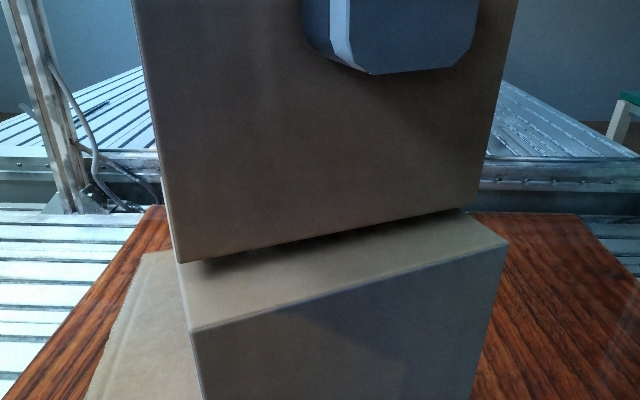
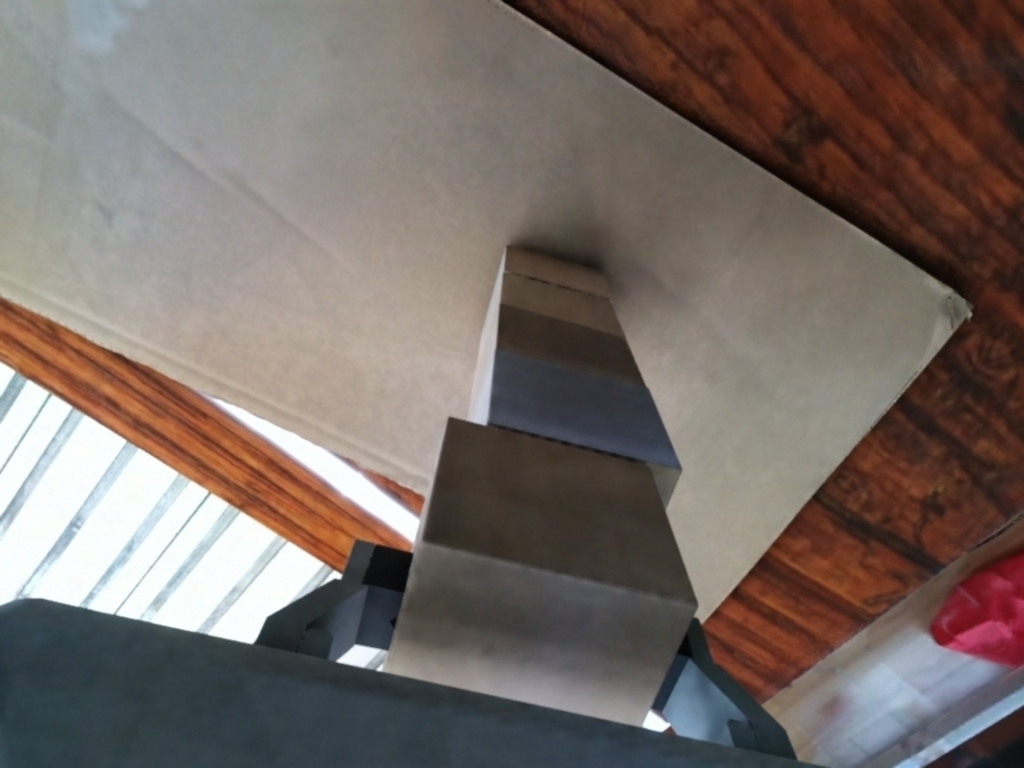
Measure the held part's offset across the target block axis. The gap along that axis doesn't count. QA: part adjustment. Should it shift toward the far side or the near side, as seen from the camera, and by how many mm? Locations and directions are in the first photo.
Near side, 11 mm

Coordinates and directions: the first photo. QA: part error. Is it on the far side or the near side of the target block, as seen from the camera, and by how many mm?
Far side, 11 mm

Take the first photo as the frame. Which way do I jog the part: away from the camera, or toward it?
toward

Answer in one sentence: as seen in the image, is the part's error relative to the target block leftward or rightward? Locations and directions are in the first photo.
Its error is leftward.
